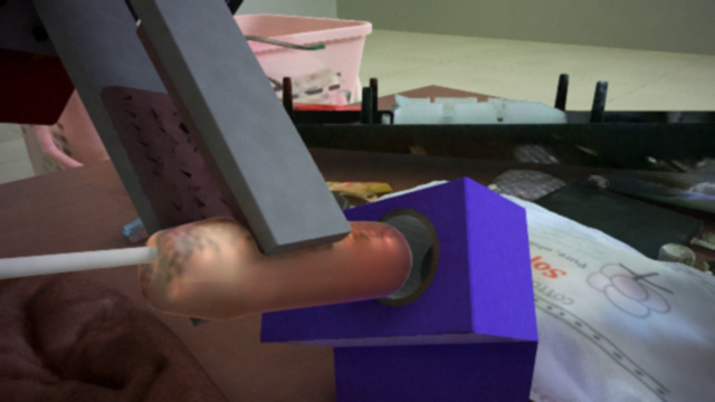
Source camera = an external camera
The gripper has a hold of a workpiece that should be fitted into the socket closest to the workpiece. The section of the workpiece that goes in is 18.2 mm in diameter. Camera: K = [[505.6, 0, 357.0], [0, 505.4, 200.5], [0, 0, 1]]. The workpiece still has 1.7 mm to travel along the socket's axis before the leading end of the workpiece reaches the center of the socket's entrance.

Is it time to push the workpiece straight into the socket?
Not yet. Swing the workpiece's tail end 11.2° toward the top of the picture and 5.9° away from the viewer, pivoting on its leading end. Then push it straight in.
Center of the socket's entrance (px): (397, 256)
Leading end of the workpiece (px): (392, 258)
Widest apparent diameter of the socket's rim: 85 px
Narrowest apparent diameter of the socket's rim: 65 px
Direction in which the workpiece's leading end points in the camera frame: [0.64, 0.04, 0.77]
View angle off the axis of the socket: 39.6°
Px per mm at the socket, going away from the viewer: 3.1
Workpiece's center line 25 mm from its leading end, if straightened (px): (320, 238)
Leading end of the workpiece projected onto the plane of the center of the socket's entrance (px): (397, 259)
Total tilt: 12.7°
